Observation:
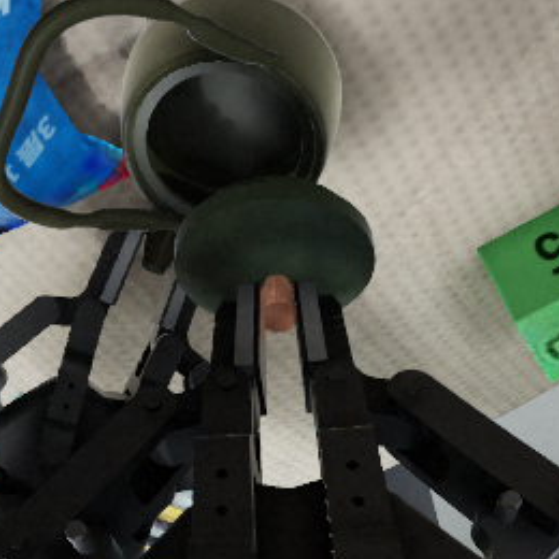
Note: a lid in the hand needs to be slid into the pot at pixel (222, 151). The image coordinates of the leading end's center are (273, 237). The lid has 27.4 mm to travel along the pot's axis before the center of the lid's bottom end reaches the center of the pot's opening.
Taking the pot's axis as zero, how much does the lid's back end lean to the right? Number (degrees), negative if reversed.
+2

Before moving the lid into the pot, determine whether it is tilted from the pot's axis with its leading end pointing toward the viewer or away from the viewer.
toward

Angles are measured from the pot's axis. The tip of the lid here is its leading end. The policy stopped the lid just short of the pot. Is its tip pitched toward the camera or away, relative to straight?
Its tip is pitched toward the camera.

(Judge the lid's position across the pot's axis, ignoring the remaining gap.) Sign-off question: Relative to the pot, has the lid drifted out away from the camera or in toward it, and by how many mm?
Out away from the camera, 17.4 mm

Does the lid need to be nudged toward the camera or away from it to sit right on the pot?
Toward it
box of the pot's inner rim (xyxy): [130, 62, 315, 229]
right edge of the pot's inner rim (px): (316, 158)
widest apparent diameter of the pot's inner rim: 187 px
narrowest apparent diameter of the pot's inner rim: 168 px
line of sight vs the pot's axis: 27°
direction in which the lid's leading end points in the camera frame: [-0.12, -0.63, 0.77]
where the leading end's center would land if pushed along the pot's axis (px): (272, 196)
